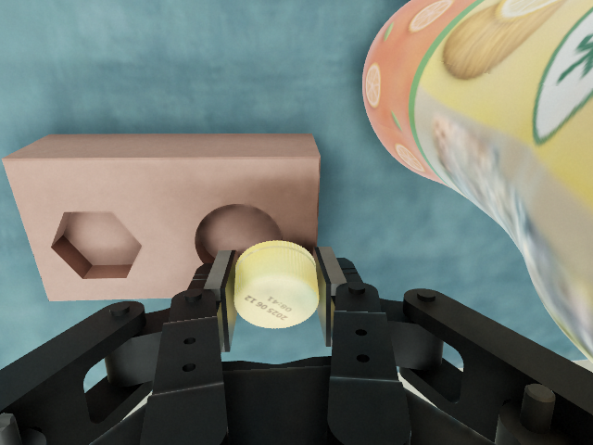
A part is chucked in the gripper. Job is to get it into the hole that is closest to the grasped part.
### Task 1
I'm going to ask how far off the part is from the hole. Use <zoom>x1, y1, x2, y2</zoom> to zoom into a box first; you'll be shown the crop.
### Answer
<zoom>110, 110, 400, 400</zoom>
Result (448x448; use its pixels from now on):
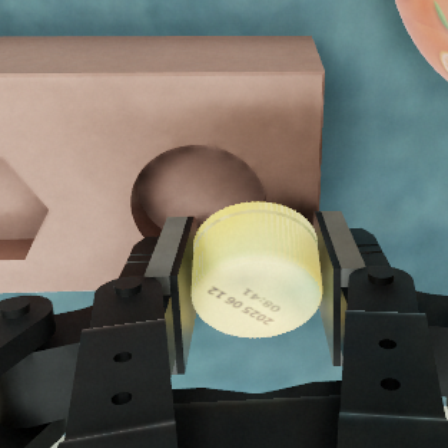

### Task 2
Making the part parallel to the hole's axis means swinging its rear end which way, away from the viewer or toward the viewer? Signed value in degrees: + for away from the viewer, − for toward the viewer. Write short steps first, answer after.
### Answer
Leading end at (256, 247)
10 mm back along its center line: (256, 278)
If it were straight, that would be at (256, 271)
The difference has a component of 7.9 px away from the viewer
At about 3.52 px/mm, that's 7.9 / 3.52 = 2.2 mm
Its rear end leans asin(2.2 / 10) = 13° that way, so its leading end points toward the viewer
So: -13

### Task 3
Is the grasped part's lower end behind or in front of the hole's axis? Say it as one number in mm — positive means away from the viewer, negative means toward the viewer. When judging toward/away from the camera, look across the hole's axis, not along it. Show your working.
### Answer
Leading end at (256, 247), hole at (199, 206)
Gap along the axis ≈ 9.7 mm
Pushed straight in, it lands at (255, 226)
Its miss has a component of 16.8 px away from the viewer
Scale that way ≈ 3.34 px/mm
Offset = 16.8 / 3.34 = 5.0 mm
So: 5.0

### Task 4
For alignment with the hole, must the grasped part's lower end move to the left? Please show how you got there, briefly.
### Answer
Leading end at (256, 247), hole at (199, 206)
Gap along the axis ≈ 9.7 mm
Pushed straight in, it lands at (255, 226)
Its miss has a component of 57.5 px to the right
Scale that way ≈ 3.88 px/mm
Offset = 57.5 / 3.88 = 14.8 mm
So: Yes

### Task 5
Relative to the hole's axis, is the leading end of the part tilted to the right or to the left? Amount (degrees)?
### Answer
1° left
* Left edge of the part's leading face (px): (193, 245)
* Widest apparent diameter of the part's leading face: 124 px
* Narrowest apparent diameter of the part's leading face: 86 px
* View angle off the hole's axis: 30°
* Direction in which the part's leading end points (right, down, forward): [-0.06, -0.64, 0.77]
